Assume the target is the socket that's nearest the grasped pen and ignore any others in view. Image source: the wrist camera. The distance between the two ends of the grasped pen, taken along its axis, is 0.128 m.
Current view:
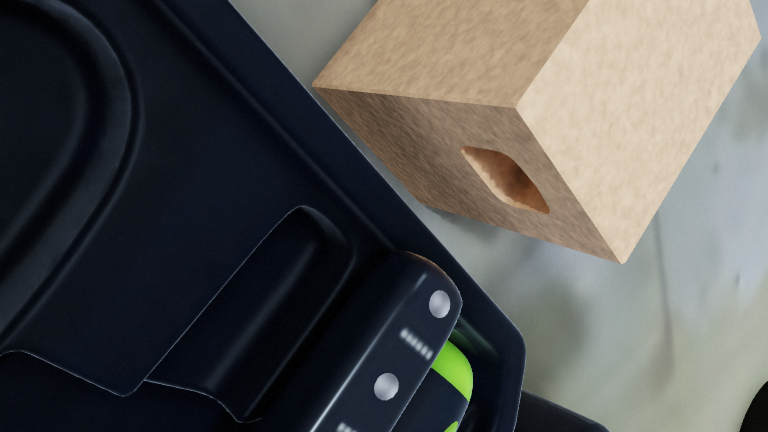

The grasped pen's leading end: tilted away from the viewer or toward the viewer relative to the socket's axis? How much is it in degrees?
0°
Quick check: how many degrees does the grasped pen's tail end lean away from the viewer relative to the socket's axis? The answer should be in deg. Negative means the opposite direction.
0
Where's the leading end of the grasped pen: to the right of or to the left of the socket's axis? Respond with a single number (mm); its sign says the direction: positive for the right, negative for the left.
-1.9
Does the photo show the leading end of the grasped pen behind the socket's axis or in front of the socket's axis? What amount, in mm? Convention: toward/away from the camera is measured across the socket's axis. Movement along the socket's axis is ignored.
2.5 mm in front
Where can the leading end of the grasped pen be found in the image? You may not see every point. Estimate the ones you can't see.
[434, 266]
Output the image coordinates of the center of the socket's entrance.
[506, 180]
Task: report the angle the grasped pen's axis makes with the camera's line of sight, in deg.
78
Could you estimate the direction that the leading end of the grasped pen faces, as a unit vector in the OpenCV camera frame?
[0.56, -0.80, 0.22]
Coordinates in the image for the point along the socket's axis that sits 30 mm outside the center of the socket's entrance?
[408, 325]
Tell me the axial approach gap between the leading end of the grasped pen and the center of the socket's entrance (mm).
20.1
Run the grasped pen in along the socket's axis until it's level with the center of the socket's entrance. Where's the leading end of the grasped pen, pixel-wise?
[500, 170]
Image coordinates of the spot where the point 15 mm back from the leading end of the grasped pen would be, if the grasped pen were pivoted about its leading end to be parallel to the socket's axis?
[380, 344]
